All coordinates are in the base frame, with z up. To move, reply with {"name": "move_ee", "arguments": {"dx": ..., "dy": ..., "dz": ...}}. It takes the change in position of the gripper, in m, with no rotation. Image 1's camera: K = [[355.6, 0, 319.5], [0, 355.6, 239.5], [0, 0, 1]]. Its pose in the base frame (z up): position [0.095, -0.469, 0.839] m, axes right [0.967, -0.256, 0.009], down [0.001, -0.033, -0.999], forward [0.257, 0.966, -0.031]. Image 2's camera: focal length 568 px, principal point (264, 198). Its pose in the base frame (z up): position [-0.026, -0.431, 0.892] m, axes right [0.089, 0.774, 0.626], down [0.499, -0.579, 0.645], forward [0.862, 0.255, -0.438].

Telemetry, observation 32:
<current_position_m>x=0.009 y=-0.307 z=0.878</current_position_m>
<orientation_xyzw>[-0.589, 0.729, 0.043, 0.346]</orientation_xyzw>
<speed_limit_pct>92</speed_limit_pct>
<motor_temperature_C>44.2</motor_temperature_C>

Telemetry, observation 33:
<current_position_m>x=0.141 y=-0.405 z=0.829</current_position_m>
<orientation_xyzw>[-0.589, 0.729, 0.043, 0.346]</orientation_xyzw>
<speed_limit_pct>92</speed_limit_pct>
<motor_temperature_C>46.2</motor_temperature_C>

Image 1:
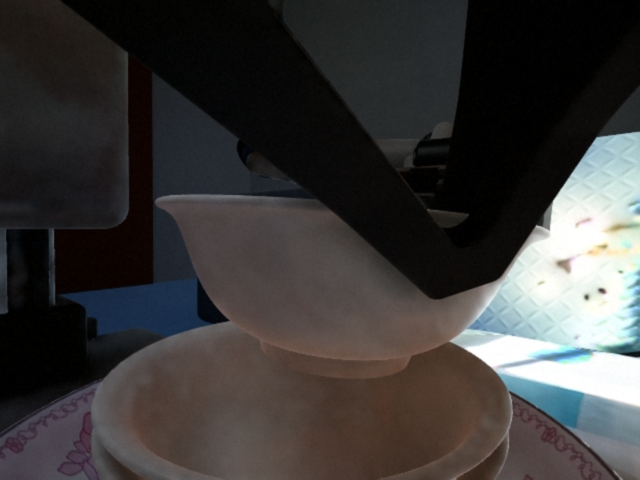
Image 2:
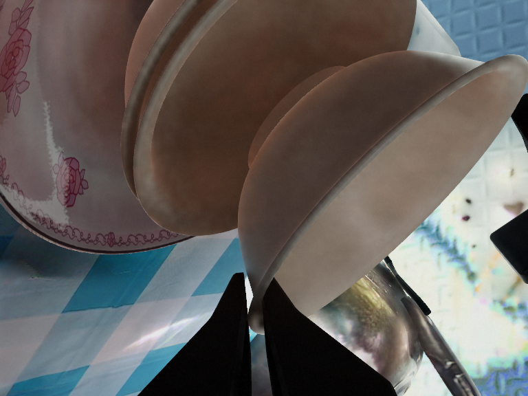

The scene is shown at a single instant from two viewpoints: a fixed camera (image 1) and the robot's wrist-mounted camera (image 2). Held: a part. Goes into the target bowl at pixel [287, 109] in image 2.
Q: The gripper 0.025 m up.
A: {"name": "move_ee", "arguments": {"dx": 0.000, "dy": 0.000, "dz": 0.025}}

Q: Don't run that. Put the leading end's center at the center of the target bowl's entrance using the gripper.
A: {"name": "move_ee", "arguments": {"dx": -0.010, "dy": -0.004, "dz": -0.002}}
